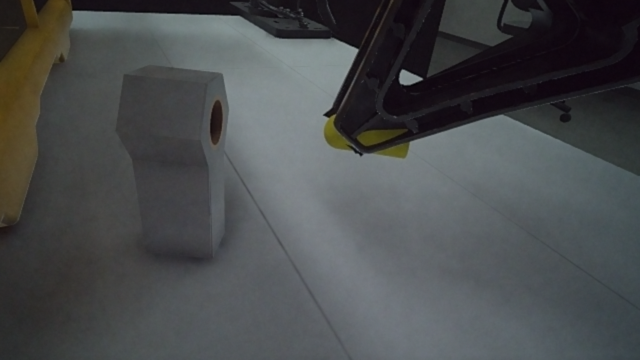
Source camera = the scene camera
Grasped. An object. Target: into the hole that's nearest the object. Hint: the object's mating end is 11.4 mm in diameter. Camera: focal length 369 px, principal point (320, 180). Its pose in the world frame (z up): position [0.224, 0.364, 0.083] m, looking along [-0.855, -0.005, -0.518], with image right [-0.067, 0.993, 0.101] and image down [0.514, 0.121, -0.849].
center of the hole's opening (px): (216, 122)
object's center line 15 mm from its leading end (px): (374, 134)
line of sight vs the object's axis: 85°
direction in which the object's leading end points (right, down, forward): [-0.99, -0.09, 0.08]
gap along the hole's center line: 29.2 mm
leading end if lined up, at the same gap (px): (323, 134)
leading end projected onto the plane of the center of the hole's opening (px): (225, 119)
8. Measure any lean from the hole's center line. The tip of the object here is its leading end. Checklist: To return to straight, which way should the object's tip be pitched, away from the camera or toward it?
The tip should be pitched 6° toward the camera.
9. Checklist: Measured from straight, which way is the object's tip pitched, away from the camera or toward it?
The tip is pitched 6° away from the camera.
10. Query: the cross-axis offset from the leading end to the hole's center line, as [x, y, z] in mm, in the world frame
[9.2, 0.3, 2.8]
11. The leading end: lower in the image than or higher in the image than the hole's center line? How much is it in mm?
higher, 1.2 mm
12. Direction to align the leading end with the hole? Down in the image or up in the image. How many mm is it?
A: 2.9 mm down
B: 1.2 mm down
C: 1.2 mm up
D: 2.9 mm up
B
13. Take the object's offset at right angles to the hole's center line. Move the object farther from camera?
No
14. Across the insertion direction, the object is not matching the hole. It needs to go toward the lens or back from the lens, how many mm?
Toward the lens, 9.6 mm.
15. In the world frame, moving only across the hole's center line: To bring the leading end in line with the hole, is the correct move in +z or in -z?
+z
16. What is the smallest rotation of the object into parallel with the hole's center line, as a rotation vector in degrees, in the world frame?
[-4, 0, 5]
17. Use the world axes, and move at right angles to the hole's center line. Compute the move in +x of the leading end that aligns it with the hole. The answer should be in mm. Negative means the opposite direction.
9.2
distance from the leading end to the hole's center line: 9.7 mm
